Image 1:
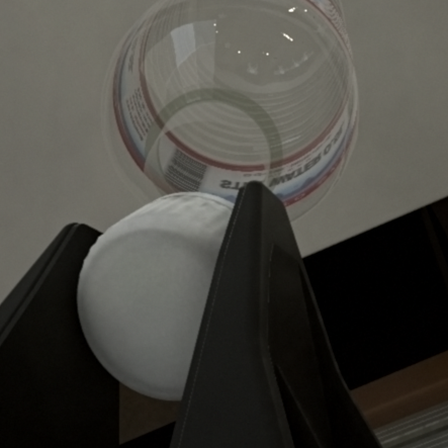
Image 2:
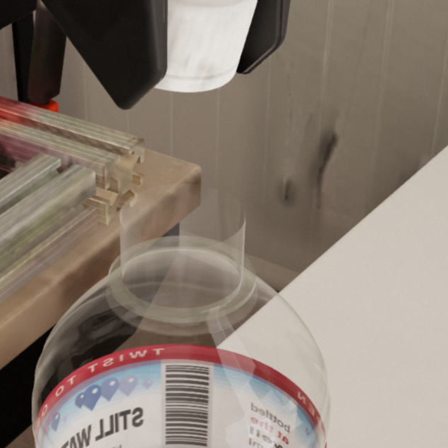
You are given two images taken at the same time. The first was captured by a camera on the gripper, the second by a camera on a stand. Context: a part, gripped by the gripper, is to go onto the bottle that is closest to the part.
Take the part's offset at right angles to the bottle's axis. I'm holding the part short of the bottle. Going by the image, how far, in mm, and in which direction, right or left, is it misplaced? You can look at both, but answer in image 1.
4 mm, right
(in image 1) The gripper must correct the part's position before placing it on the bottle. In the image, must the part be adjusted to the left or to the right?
To the left
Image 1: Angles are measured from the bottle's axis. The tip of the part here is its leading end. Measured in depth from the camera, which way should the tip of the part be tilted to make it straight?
Toward the camera
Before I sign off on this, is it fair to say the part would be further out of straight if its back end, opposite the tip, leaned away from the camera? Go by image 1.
No
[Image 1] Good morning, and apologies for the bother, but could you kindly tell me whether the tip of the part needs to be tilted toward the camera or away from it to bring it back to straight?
Toward
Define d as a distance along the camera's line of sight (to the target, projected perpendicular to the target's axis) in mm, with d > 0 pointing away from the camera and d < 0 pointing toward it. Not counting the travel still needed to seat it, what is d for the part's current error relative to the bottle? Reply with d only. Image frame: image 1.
3
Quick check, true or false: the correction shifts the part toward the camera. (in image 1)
True
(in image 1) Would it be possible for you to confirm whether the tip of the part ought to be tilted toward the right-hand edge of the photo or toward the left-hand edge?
It ought to be tilted toward the left-hand edge.
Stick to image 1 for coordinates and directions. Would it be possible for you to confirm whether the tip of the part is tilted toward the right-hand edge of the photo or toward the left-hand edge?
It is tilted toward the right-hand edge.
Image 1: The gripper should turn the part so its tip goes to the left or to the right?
So the tip goes to the left.
